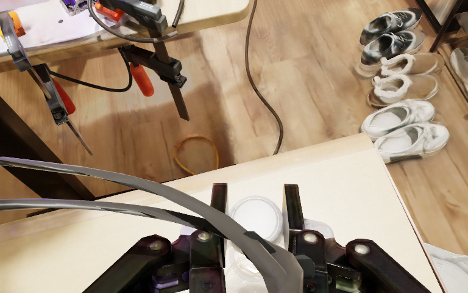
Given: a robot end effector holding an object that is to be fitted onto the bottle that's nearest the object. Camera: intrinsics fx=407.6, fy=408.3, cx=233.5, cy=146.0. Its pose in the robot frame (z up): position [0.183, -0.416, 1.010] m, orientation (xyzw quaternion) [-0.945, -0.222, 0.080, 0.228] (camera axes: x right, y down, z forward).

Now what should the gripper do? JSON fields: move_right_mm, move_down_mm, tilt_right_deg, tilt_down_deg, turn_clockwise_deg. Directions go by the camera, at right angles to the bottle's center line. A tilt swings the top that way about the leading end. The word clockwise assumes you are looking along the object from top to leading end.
{"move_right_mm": 0.5, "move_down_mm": 4.0, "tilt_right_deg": -1, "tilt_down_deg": -1, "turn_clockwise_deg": 0}
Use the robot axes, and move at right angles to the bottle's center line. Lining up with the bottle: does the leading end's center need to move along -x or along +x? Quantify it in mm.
2 mm +x
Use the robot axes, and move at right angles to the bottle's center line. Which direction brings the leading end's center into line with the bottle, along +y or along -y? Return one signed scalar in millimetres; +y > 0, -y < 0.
-3
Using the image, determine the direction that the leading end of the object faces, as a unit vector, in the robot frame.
[-0.02, 0.01, -1.00]
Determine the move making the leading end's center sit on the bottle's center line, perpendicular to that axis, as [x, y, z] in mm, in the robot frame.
[2.2, -3.4, 0.0]
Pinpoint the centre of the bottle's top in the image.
(255, 249)
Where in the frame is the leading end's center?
(254, 226)
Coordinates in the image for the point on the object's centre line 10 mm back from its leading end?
(255, 221)
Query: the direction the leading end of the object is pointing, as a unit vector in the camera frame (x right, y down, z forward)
[0.03, 0.45, 0.89]
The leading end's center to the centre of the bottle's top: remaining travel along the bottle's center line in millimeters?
Can't tell exactly when looking along the axis: about 16 to 40 mm. A look from the side would settle it.
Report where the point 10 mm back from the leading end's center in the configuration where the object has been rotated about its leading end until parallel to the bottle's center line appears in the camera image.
(254, 220)
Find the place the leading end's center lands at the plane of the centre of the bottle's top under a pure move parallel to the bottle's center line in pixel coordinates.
(254, 242)
